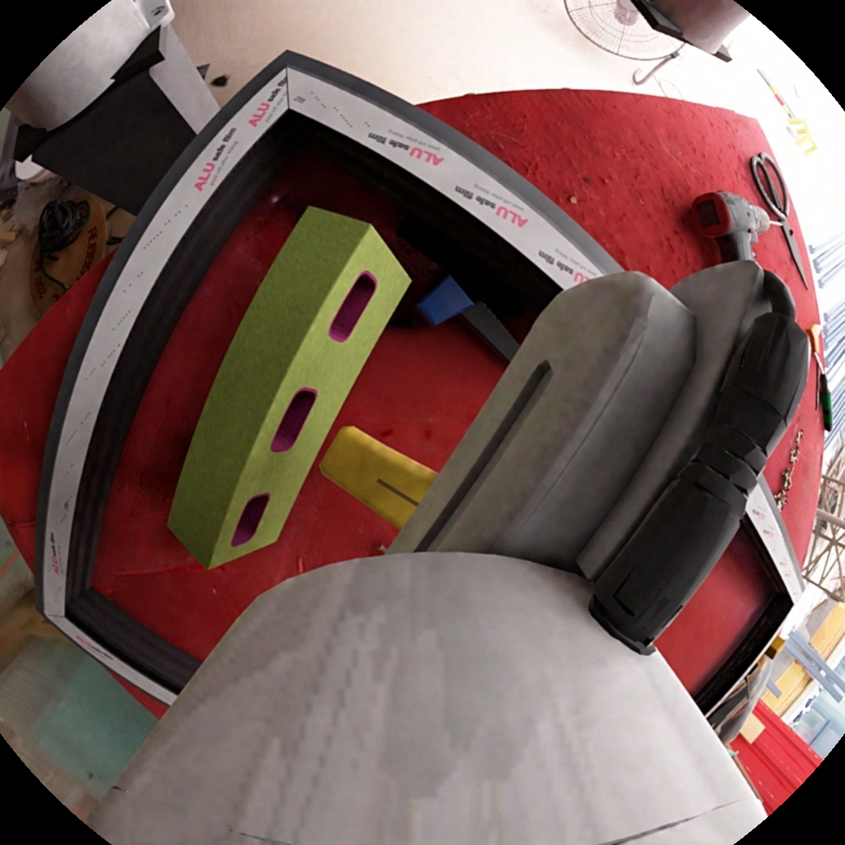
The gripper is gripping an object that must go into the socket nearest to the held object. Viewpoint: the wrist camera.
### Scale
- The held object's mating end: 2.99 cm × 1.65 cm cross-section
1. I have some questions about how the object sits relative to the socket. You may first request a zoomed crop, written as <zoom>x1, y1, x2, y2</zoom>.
<zoom>240, 320, 450, 530</zoom>
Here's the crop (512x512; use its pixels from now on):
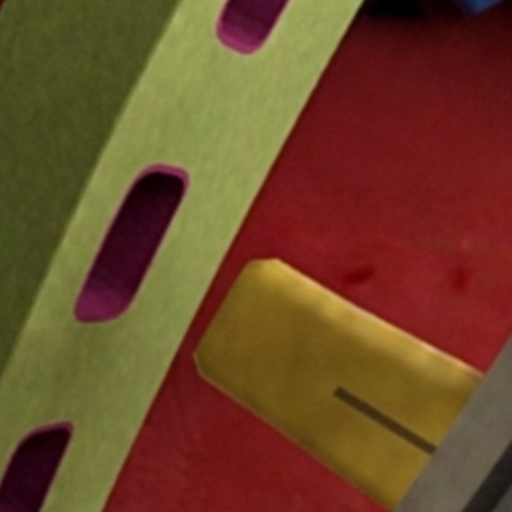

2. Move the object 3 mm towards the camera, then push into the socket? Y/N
No. Swing the object's tail end 12° towards the camera, pivoting on its leading end. Twist it 6° counterclockwise, as seen from its tail end. Then make that move, and slide it straight in.

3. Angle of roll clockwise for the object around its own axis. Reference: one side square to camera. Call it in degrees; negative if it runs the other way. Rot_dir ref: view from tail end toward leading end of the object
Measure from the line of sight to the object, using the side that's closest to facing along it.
-11
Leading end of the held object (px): (225, 308)
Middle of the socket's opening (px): (131, 245)
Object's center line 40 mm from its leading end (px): (395, 417)
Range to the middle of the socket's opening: 18.5 cm
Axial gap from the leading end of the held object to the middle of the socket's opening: 24 mm
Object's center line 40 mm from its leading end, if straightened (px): (391, 418)
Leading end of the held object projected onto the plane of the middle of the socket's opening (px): (138, 247)
